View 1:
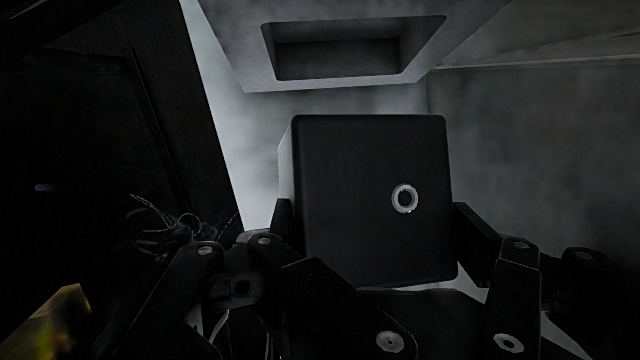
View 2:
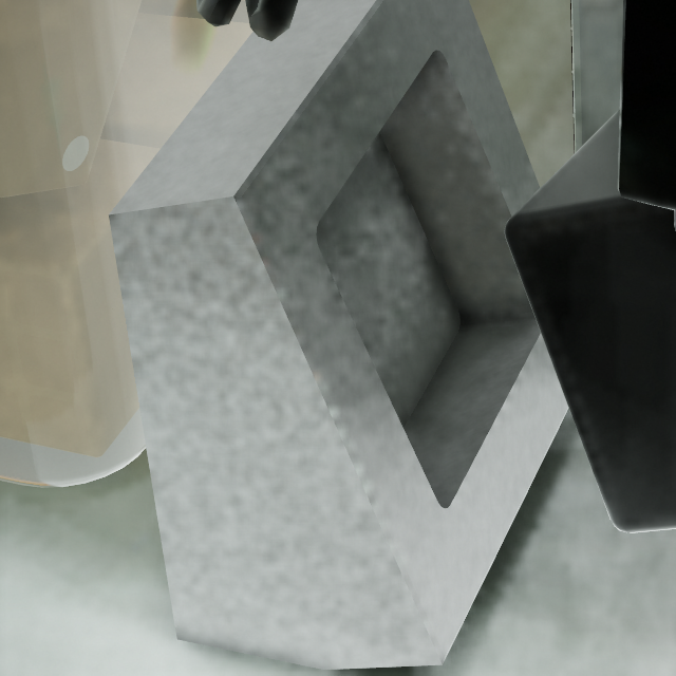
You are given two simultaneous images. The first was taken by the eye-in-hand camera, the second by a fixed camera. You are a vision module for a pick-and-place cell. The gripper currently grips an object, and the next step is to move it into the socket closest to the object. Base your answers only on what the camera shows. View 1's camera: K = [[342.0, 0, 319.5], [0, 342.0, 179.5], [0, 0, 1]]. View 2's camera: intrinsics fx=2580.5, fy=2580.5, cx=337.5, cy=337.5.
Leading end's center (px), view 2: [618, 309]
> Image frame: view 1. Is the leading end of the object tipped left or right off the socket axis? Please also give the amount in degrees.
Right, 0.4°
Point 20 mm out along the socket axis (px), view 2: [526, 264]
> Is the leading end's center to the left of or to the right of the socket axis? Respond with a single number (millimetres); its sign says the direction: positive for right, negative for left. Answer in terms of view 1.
-1.0
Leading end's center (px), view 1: [350, 130]
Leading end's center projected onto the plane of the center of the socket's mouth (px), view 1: [345, 64]
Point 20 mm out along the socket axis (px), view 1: [349, 94]
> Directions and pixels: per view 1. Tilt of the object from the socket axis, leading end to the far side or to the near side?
Far side
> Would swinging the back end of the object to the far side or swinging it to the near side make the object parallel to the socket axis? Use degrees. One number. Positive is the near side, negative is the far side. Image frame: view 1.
-3.4
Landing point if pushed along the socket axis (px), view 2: [467, 326]
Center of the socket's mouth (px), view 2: [441, 275]
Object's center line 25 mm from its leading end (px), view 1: [354, 176]
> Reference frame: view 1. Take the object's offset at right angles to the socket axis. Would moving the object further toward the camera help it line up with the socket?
Yes
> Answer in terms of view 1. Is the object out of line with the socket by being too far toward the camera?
No
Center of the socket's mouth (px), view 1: [346, 54]
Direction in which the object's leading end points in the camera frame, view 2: [-0.84, 0.13, 0.53]
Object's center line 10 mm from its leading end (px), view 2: [662, 302]
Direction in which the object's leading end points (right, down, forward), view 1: [-0.07, -1.00, 0.07]
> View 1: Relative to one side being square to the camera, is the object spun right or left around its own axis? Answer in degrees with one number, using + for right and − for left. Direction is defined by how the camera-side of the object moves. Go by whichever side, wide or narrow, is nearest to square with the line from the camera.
20.6
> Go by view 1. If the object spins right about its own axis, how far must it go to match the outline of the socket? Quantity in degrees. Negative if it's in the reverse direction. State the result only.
-10.2
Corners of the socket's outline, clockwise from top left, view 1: [260, 22], [457, 14], [399, 74], [272, 81]
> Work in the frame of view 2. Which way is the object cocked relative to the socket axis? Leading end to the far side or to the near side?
Far side
